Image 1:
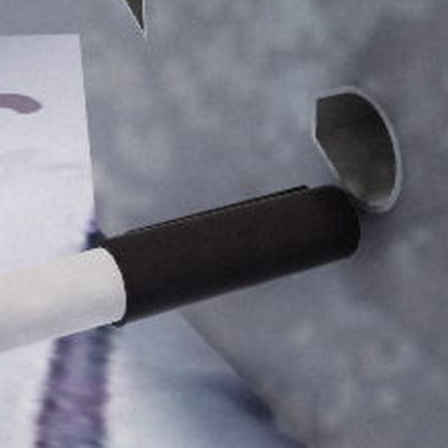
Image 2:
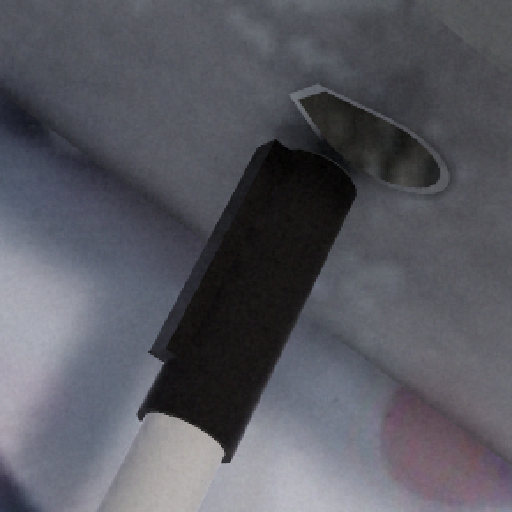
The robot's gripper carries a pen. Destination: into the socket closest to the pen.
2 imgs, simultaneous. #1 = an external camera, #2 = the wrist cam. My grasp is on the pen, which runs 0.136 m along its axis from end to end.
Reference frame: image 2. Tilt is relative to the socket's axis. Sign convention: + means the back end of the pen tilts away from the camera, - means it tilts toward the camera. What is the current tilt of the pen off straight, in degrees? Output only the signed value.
-5
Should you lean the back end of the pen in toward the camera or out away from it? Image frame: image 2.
away
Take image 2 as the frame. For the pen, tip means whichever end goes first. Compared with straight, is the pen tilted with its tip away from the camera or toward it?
It's tilted with its tip away from the camera.
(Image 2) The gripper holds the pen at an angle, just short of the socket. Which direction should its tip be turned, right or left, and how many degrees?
Right, 3 degrees
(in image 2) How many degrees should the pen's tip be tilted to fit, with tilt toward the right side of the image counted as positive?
3°
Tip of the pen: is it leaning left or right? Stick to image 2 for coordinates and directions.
Left.
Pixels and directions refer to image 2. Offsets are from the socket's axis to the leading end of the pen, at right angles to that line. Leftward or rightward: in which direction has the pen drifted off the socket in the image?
Leftward
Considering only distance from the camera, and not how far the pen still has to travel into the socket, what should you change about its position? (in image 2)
Move it closer to the camera
